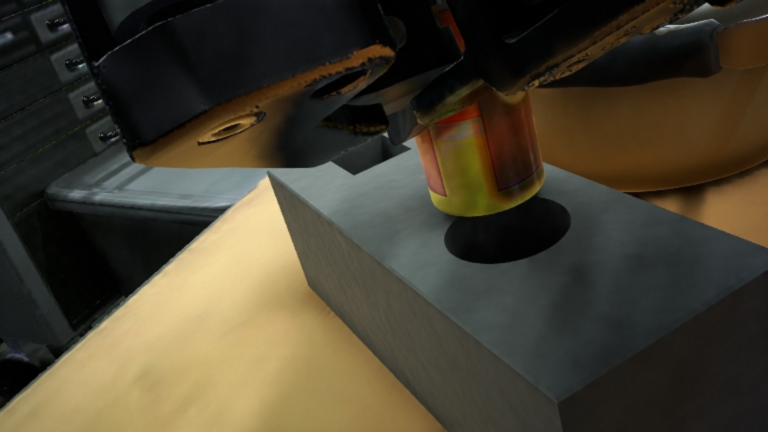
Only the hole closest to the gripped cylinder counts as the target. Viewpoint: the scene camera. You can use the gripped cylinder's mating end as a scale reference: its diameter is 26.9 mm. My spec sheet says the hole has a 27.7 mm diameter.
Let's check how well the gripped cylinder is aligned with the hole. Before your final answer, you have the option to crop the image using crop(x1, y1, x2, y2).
crop(320, 0, 700, 380)
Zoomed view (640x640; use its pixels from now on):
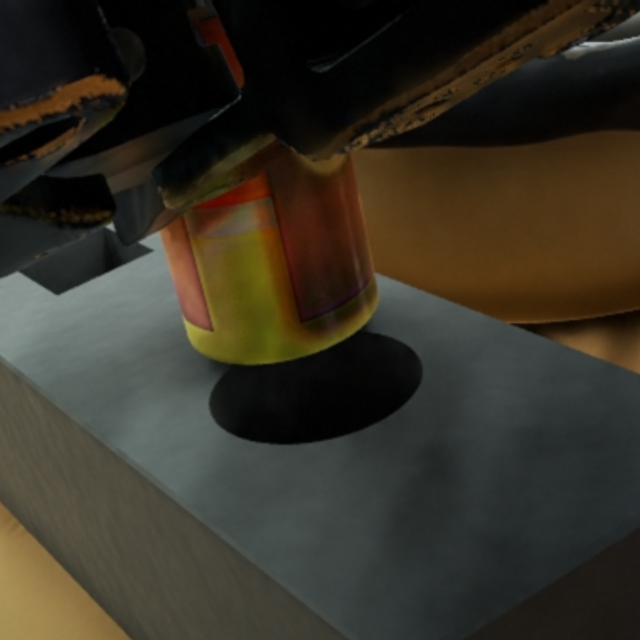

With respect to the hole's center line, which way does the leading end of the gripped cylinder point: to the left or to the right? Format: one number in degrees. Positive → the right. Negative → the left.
1

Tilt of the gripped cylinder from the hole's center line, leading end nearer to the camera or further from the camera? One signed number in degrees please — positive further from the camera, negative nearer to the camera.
-1

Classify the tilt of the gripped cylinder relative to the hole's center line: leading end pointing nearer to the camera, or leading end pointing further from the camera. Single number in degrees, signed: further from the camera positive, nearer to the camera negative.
-1

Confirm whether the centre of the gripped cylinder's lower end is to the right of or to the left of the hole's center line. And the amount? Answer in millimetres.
Left, 2 mm

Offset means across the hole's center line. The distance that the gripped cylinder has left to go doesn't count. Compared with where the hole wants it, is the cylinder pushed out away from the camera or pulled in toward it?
Pushed out
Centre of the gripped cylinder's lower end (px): [283, 318]
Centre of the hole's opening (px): [313, 384]
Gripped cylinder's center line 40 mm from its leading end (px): [217, 39]
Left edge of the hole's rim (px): [208, 405]
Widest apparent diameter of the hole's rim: 216 px
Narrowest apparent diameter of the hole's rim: 107 px
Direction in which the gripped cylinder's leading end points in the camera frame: [0.27, 0.86, 0.44]
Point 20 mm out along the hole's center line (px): [284, 244]
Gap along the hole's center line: 3 mm
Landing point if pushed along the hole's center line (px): [286, 334]
